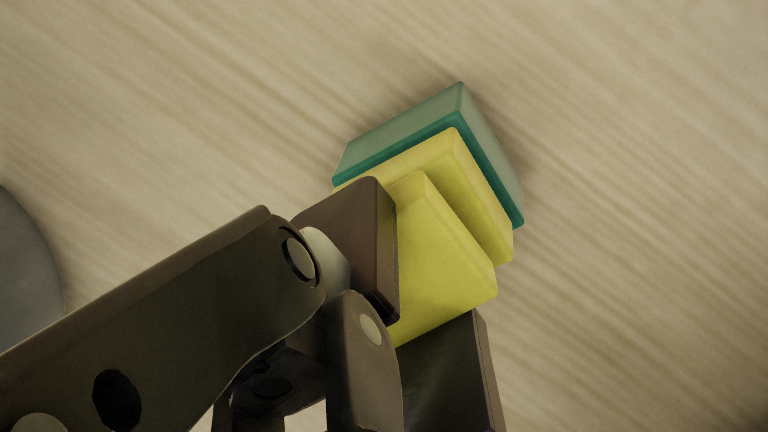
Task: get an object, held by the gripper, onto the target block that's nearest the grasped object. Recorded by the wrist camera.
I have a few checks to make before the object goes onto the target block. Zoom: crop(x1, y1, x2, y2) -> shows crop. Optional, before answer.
crop(160, 12, 580, 432)
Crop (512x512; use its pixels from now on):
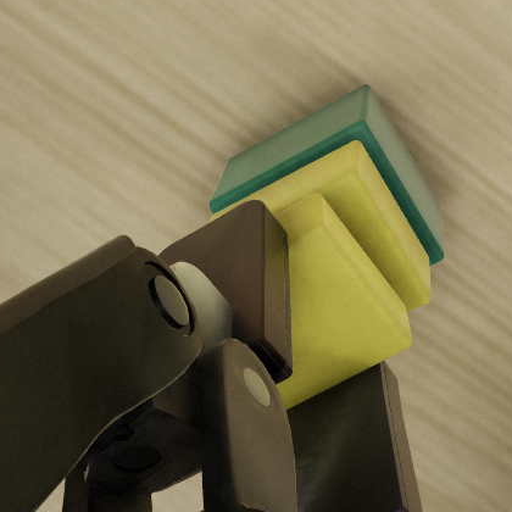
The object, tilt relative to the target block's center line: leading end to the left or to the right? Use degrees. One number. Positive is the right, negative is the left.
-9
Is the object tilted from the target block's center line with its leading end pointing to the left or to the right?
Left
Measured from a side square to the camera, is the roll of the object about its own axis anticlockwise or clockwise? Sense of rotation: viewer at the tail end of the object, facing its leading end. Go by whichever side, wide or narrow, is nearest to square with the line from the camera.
Anticlockwise
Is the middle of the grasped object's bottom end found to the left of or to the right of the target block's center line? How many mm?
4.5 mm left
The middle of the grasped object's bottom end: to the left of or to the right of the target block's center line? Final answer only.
Left
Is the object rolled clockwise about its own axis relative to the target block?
No
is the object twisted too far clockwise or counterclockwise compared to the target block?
counterclockwise
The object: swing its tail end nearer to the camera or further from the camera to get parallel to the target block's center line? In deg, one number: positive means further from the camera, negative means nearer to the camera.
-6
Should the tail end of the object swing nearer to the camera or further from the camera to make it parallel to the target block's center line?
Nearer
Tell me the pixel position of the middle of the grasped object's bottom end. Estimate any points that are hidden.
(282, 294)
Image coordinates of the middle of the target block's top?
(312, 278)
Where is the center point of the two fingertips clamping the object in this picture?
(278, 308)
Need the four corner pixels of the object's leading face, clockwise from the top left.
(154, 283), (317, 187), (407, 305), (251, 387)
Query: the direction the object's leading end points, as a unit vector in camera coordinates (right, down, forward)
[-0.01, -0.55, 0.83]
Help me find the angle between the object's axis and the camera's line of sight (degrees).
36
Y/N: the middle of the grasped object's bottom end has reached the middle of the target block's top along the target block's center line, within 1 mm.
No
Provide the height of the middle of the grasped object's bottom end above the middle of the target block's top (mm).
6.8
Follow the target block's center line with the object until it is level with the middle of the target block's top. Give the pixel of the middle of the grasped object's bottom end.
(286, 275)
